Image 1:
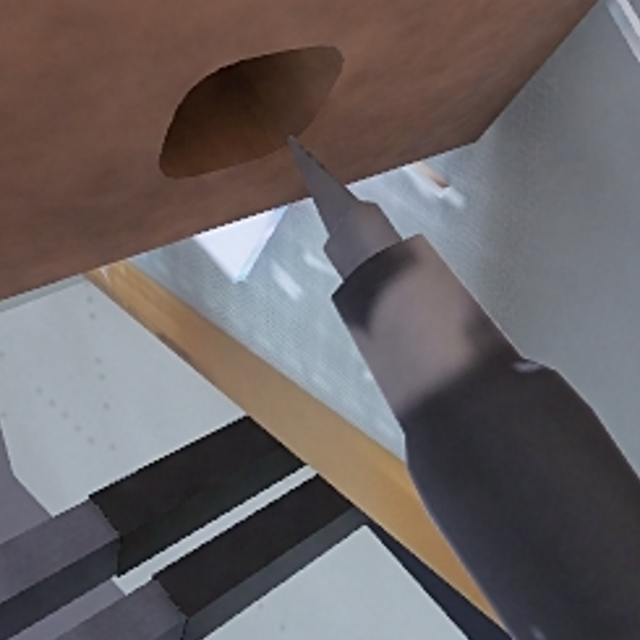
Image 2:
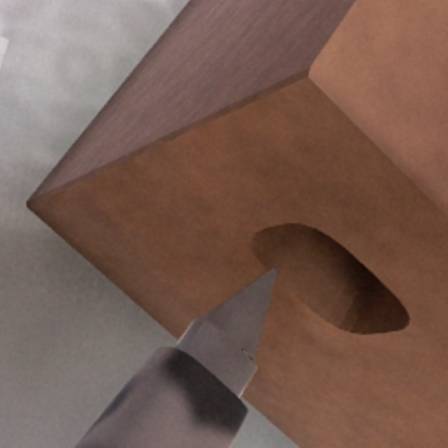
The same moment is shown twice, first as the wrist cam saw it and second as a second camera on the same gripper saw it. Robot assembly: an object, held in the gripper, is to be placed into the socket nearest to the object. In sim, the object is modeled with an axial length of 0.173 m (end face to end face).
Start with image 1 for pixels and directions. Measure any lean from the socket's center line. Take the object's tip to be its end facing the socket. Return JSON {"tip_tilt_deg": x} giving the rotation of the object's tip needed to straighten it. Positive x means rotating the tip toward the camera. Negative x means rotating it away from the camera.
{"tip_tilt_deg": -2}

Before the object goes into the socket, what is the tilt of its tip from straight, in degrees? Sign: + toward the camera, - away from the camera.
+2°

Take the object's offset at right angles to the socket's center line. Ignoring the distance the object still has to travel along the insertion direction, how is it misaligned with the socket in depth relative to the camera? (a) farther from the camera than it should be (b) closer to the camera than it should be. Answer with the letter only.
a

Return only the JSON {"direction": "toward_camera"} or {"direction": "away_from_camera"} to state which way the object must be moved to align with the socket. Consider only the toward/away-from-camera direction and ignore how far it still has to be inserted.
{"direction": "toward_camera"}

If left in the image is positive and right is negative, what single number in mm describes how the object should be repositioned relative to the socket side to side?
+1.7 mm

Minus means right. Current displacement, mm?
-1.7 mm

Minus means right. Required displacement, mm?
1.7 mm
